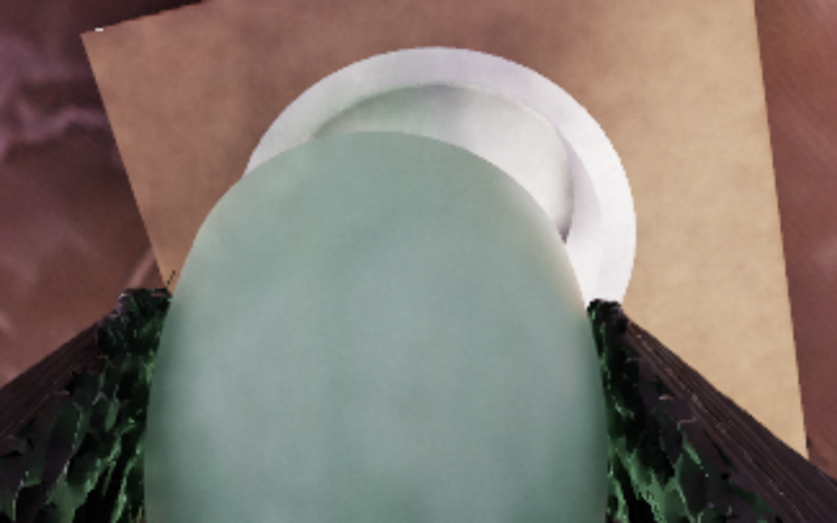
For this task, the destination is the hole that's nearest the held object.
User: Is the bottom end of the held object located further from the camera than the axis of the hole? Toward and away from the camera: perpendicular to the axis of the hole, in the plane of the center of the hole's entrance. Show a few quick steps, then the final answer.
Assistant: Leading end at (377, 315), hole at (431, 246)
Gap along the axis ≈ 27.9 mm
Pushed straight in, it lands at (380, 241)
Its miss has a component of 7.6 px nearer to the camera
Scale that way ≈ 4.79 px/mm
Offset = 7.6 / 4.79 = 1.6 mm
So: No
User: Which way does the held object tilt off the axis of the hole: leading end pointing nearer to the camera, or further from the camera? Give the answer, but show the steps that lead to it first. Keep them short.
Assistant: Leading end at (377, 315)
30 mm back along its center line: (373, 469)
If it were straight, that would be at (372, 453)
The difference has a component of 16.2 px further from the camera
At about 7.56 px/mm, that's 16.2 / 7.56 = 2.1 mm
Its rear end leans asin(2.1 / 30) = 4° that way, so its leading end points nearer to the camera
So: Nearer
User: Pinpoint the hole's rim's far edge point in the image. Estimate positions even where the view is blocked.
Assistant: (437, 394)
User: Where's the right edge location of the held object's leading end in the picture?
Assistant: (576, 308)
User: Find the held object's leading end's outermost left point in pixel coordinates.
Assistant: (184, 322)
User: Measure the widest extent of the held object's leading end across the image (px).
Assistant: 393 px
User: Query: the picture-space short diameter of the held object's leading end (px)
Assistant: 339 px
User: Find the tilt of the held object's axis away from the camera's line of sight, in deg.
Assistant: 34°
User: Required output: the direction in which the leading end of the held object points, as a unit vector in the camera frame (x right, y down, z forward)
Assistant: [0.04, -0.30, 0.95]
